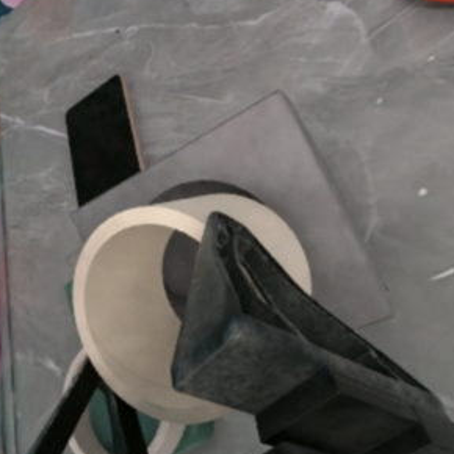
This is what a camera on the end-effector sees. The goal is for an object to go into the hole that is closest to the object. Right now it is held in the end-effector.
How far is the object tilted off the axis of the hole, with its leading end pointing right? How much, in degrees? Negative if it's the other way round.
13

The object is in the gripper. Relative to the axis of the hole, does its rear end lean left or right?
Left

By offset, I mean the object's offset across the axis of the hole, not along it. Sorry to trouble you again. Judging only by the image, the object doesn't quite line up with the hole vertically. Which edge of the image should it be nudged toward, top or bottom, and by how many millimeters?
Top, 3 mm

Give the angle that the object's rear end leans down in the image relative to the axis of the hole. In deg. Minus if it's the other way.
-2

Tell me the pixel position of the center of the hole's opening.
[206, 263]

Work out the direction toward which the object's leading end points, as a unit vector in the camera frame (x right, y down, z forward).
[0.52, -0.16, 0.84]

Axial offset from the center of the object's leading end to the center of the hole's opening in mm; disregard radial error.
12 mm

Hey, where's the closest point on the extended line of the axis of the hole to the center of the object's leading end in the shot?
[199, 270]

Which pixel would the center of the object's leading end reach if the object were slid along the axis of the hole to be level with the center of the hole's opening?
[228, 271]
